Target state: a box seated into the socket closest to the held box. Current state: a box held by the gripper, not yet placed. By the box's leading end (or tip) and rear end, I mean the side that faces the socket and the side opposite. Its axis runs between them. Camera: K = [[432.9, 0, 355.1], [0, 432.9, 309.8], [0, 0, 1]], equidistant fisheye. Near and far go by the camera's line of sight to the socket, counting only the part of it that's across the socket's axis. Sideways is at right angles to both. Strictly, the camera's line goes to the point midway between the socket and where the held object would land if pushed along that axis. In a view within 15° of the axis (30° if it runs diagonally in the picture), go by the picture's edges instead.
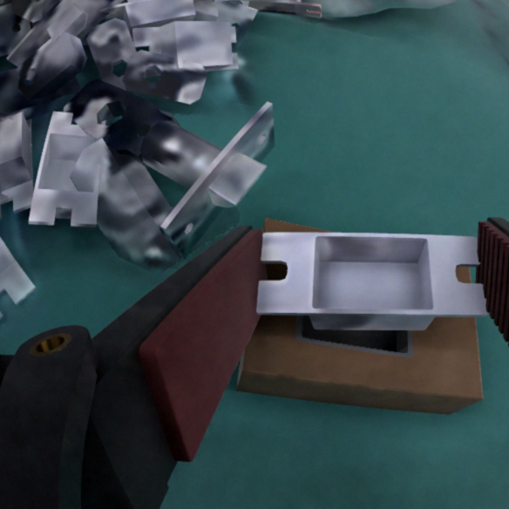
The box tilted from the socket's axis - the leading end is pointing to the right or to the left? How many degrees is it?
right, 12.5 deg

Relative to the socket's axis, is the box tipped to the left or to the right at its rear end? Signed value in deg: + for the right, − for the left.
-12.5

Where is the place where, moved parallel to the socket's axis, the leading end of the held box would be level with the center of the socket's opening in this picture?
(356, 310)

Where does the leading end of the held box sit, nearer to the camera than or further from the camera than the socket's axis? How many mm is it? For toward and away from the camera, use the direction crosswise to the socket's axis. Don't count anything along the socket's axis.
nearer, 0.5 mm

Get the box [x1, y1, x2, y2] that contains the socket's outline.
[301, 265, 408, 353]

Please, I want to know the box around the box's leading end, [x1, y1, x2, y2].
[312, 260, 426, 331]

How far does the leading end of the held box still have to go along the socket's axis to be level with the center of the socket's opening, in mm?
11.1 mm

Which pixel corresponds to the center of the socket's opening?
(357, 309)

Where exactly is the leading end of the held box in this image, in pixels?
(369, 294)

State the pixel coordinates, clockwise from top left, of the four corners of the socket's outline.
(307, 265), (405, 285), (408, 353), (301, 337)

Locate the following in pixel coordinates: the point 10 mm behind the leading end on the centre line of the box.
(371, 279)

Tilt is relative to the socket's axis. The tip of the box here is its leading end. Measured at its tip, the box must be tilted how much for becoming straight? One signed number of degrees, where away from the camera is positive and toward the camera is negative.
-12.6°

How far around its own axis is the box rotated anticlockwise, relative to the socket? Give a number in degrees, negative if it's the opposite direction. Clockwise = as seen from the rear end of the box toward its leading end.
2.1

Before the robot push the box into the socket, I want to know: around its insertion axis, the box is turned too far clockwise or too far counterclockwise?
Too far counterclockwise
